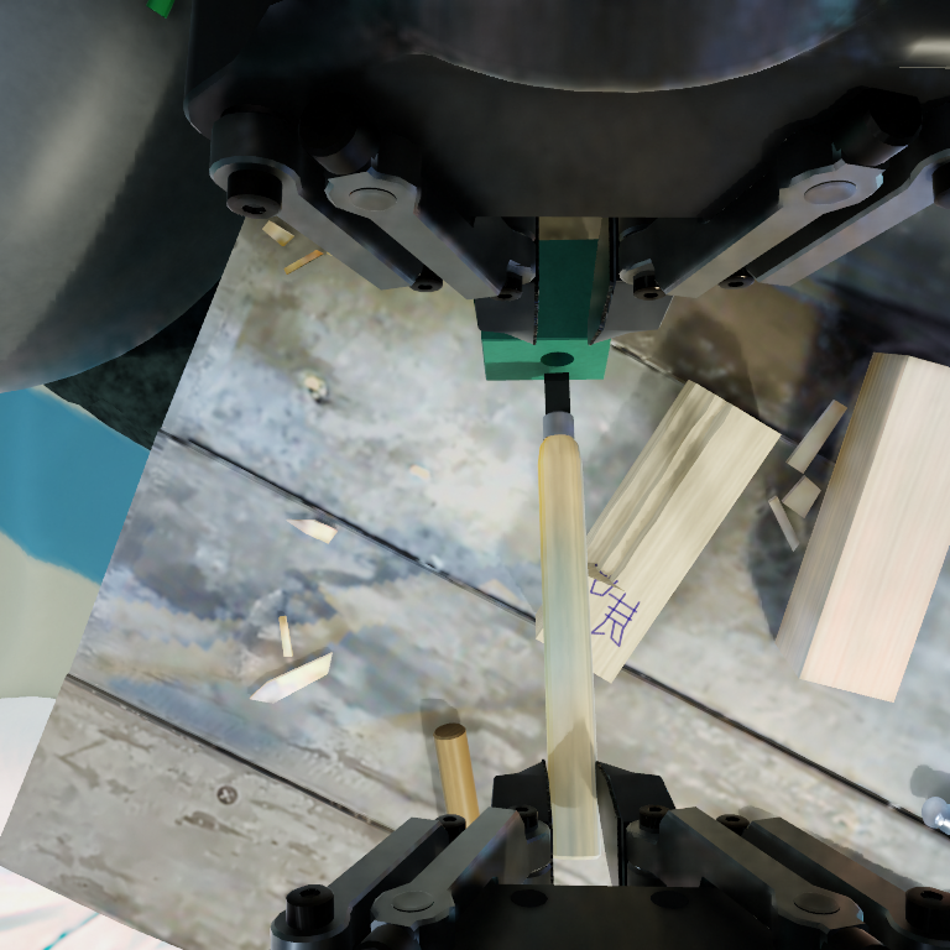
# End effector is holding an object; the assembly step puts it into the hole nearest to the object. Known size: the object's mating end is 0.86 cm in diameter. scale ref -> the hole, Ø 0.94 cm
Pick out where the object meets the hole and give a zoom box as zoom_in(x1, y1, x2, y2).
zoom_in(470, 300, 610, 440)
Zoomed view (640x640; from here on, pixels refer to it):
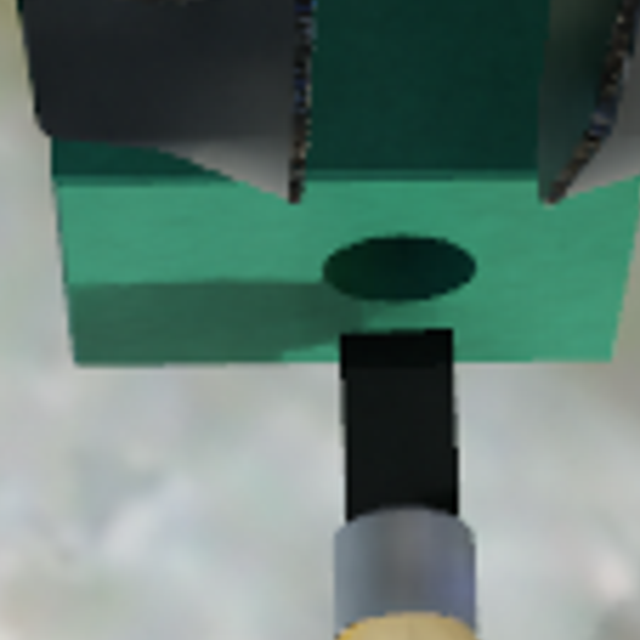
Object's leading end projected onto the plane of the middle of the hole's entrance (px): (395, 302)
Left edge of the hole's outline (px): (321, 271)
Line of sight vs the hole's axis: 64°
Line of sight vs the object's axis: 66°
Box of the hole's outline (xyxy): [321, 234, 476, 302]
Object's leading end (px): (395, 327)
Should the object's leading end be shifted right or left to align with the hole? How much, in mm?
0.3 mm right
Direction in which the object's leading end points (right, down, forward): [-0.01, -0.95, 0.31]
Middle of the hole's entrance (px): (399, 269)
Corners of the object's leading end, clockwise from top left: (338, 328), (452, 323), (452, 327), (339, 332)
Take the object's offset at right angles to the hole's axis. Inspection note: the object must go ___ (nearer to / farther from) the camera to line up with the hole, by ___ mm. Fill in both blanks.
Nearer to, 4.7 mm
